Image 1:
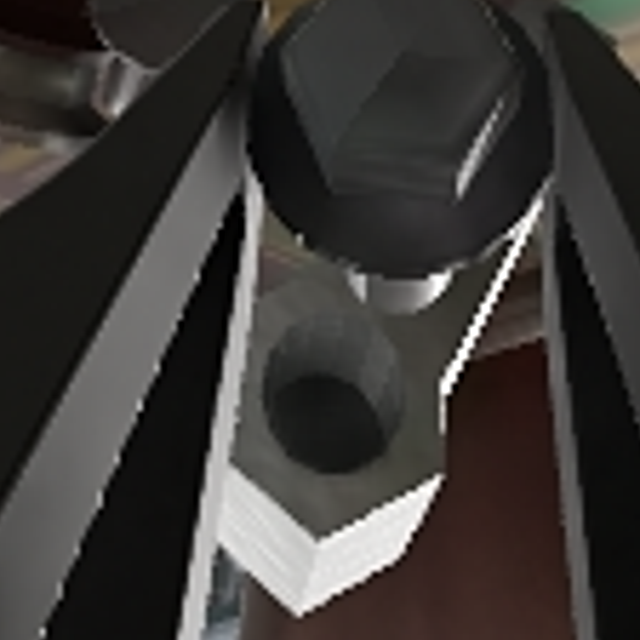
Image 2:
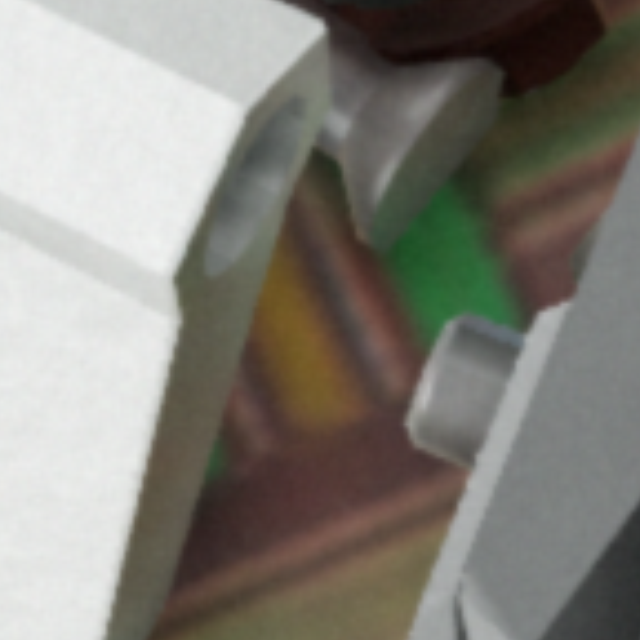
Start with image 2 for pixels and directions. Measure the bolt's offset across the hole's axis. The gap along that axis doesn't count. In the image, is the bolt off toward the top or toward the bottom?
Bottom

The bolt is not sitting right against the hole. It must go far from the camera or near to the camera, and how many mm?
Near to the camera, by 5.2 mm.

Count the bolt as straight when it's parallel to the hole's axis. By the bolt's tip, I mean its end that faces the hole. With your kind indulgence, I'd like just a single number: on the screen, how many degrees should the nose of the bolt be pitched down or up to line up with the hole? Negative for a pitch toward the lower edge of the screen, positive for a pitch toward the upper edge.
+4.5°

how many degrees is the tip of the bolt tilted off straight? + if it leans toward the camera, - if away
+4.9°

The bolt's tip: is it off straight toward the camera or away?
Toward, by 4.9°.

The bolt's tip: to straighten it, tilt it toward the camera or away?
Away, by 4.9°.
